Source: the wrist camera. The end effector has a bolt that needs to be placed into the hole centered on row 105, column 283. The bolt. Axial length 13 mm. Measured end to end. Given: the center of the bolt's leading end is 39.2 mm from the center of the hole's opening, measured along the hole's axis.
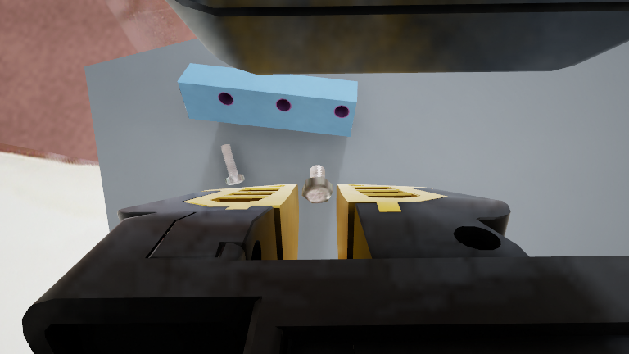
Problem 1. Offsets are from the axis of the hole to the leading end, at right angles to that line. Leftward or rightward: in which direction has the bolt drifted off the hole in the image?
Rightward
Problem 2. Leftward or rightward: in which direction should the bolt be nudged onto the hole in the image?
Leftward
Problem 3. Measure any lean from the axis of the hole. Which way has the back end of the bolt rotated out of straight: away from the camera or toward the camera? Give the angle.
Toward the camera, 6°
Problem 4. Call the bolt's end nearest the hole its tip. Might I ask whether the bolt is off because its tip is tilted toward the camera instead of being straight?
No
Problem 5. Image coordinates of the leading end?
[317, 170]
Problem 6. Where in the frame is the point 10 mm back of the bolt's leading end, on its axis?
[317, 188]
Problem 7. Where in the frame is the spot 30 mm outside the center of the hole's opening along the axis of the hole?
[271, 148]
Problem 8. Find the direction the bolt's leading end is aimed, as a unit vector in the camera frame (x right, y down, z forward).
[0.01, -0.70, 0.72]
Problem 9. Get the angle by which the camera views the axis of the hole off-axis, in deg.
38
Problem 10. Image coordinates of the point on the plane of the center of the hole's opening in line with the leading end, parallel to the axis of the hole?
[325, 109]
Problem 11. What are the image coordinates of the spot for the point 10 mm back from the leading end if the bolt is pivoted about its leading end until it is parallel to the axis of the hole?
[314, 190]
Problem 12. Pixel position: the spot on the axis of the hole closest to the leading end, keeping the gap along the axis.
[266, 164]
